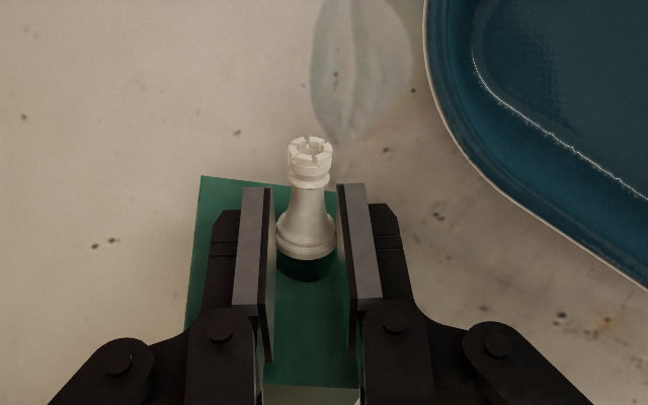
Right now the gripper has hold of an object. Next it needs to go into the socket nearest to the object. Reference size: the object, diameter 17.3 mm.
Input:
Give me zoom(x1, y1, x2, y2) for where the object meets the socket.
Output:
zoom(210, 120, 420, 330)
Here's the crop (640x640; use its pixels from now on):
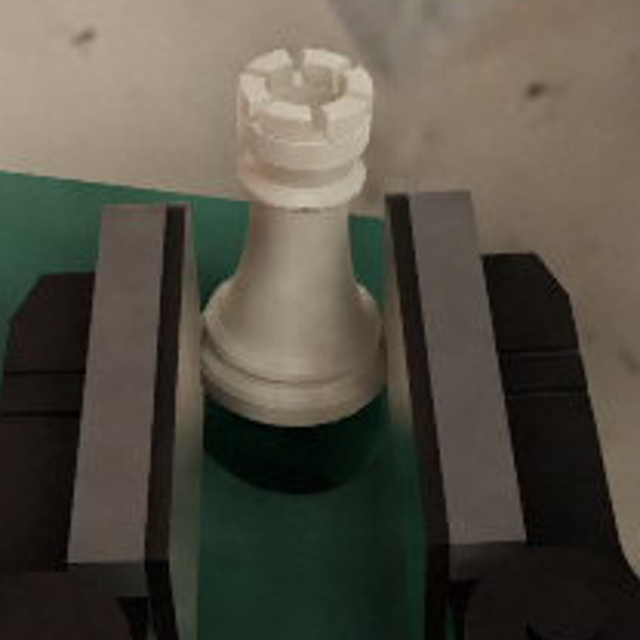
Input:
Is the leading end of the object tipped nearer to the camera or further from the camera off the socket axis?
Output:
Nearer
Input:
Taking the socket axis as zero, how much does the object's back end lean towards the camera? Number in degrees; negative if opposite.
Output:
-10
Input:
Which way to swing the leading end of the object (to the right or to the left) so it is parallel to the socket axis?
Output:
Left
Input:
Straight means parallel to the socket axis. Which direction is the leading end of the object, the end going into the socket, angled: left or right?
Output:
right
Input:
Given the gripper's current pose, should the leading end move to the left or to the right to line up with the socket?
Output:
Right
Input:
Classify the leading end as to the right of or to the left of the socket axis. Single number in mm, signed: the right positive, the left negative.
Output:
-0.9
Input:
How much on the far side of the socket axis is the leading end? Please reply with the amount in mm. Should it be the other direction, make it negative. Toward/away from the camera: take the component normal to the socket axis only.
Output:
-2.6
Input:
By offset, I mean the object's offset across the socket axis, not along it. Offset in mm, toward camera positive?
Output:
2.6 mm
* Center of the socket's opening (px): (285, 407)
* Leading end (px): (291, 364)
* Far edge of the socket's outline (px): (312, 333)
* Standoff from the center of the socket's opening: 9.6 mm
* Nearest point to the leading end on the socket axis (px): (308, 345)
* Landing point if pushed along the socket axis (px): (268, 425)
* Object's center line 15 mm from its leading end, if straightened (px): (330, 256)
